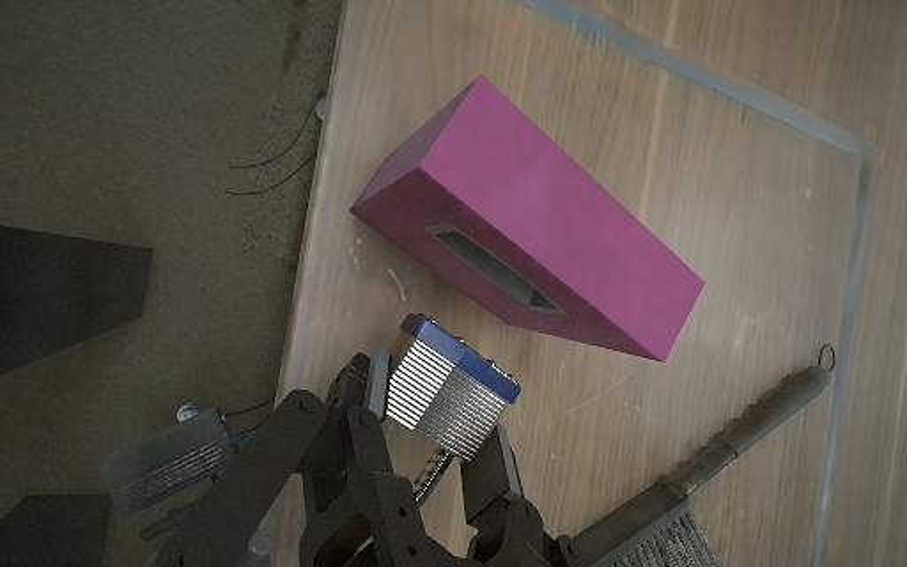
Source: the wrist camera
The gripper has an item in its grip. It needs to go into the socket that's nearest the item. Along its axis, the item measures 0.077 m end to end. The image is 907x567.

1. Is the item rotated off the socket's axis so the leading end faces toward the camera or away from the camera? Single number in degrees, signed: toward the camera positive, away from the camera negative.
1

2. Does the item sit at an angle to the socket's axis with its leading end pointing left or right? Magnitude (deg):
right, 2 degrees

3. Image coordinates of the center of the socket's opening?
(496, 271)

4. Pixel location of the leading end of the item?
(469, 345)

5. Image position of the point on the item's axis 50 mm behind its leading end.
(397, 453)

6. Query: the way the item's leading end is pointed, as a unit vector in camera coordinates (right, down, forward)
[0.55, -0.82, 0.16]

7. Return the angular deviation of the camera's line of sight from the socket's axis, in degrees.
76 degrees

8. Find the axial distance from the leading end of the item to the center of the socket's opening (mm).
31.7 mm

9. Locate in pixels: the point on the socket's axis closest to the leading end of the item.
(456, 337)

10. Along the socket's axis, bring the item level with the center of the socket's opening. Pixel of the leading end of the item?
(508, 279)
